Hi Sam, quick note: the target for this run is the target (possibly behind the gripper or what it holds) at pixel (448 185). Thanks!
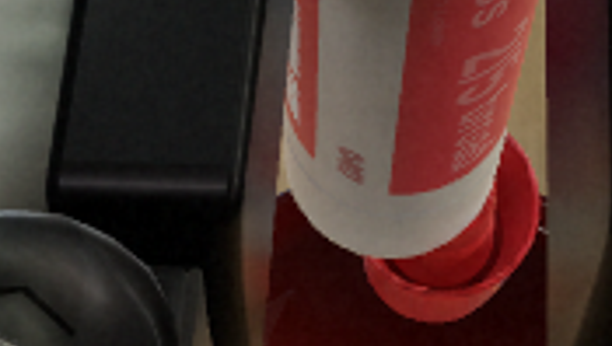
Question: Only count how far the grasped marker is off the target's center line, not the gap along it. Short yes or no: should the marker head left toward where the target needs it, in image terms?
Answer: No
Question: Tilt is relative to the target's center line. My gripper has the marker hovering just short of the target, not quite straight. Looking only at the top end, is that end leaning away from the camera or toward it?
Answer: Away from the camera.
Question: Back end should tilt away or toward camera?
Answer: toward
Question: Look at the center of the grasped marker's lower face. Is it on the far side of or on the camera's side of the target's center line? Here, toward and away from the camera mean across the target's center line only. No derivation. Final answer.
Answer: Camera's side
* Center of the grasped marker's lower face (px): (390, 159)
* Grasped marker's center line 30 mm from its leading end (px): (406, 19)
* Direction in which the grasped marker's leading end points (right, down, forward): [-0.09, 0.47, 0.88]
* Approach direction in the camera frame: [-0.08, 0.43, 0.90]
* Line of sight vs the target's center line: 16°
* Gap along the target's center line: 15.5 mm
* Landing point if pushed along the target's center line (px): (386, 206)
